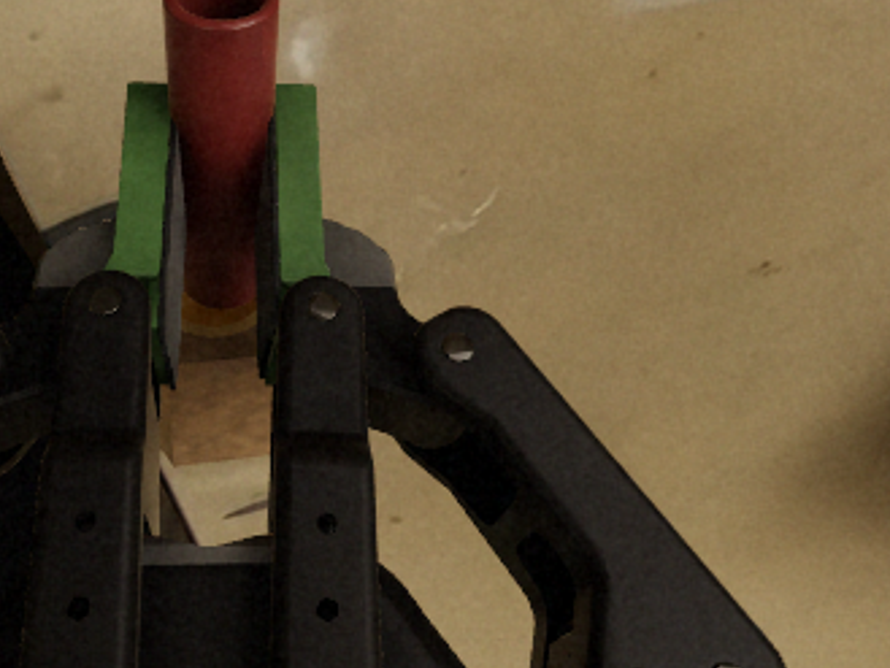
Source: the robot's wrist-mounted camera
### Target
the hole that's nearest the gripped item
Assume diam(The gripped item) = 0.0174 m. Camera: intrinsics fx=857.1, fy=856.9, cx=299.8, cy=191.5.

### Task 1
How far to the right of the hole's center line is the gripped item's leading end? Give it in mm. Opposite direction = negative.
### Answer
1.6
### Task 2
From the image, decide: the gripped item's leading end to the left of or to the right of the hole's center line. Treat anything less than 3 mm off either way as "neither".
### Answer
neither
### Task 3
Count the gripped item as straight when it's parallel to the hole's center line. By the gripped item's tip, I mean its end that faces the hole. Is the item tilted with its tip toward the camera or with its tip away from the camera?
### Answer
It's tilted 3° with its tip toward the camera.
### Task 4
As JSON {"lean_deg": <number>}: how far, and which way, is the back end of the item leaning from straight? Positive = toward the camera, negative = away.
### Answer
{"lean_deg": -3}
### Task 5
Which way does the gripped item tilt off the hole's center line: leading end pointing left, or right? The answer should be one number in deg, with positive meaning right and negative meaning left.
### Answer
1
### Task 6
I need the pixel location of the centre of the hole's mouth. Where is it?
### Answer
(214, 281)
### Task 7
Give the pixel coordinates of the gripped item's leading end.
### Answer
(222, 277)
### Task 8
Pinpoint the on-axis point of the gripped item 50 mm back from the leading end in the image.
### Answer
(221, 79)
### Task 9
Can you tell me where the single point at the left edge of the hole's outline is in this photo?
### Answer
(160, 282)
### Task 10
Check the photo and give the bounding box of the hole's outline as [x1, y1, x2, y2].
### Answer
[160, 240, 267, 326]
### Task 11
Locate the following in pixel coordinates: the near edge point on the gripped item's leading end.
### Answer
(222, 311)
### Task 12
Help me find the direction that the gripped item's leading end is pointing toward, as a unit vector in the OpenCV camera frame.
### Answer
[-0.06, 0.71, 0.70]
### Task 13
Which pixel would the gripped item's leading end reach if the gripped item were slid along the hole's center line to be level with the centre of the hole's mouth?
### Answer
(222, 282)
